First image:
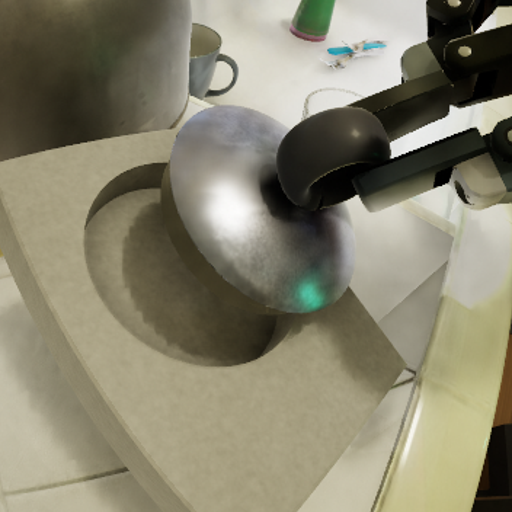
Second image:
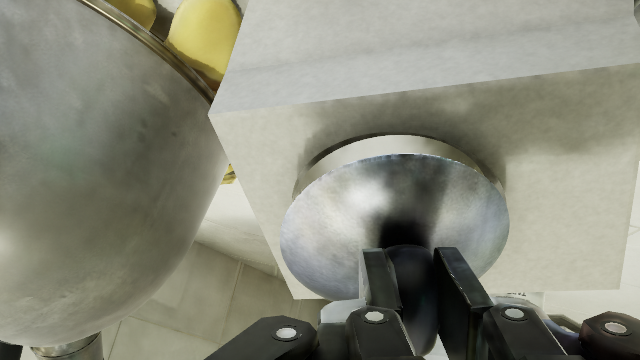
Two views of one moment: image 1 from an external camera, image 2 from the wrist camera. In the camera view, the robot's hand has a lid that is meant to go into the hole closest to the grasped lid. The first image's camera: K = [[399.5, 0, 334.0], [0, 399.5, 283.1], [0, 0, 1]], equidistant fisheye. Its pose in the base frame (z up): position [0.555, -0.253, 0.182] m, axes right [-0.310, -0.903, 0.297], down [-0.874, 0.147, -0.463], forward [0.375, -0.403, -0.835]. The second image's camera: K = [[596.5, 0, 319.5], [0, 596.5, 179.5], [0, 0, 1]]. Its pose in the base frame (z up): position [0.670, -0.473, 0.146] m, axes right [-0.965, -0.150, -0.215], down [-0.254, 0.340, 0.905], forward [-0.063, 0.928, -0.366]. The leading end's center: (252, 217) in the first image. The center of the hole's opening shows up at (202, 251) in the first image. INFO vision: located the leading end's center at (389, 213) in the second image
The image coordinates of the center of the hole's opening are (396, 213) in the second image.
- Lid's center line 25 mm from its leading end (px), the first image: (303, 179)
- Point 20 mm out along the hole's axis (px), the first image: (229, 215)
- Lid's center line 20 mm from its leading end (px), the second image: (396, 258)
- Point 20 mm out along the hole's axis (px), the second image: (393, 255)
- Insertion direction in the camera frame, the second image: [0.13, -0.70, 0.70]
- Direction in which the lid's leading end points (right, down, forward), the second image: [-0.02, -0.67, 0.74]
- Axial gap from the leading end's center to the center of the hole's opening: 13.6 mm
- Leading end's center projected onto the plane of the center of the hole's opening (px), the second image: (391, 185)
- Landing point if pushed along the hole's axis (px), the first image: (233, 239)
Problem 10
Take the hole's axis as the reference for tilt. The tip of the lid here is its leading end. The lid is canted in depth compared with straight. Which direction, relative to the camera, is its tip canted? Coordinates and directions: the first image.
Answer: Away from the camera
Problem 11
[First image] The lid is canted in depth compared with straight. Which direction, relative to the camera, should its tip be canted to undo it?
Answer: Toward the camera
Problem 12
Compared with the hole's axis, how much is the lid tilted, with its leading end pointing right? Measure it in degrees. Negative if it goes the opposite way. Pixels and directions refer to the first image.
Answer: -8.7
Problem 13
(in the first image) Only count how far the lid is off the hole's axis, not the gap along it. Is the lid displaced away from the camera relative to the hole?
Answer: Yes
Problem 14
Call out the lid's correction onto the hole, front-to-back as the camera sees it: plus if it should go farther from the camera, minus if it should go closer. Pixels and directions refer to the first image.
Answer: -13.7 mm
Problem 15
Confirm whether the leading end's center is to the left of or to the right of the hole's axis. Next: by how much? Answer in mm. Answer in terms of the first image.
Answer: 6.1 mm right
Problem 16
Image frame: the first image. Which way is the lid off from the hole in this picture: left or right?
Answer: right
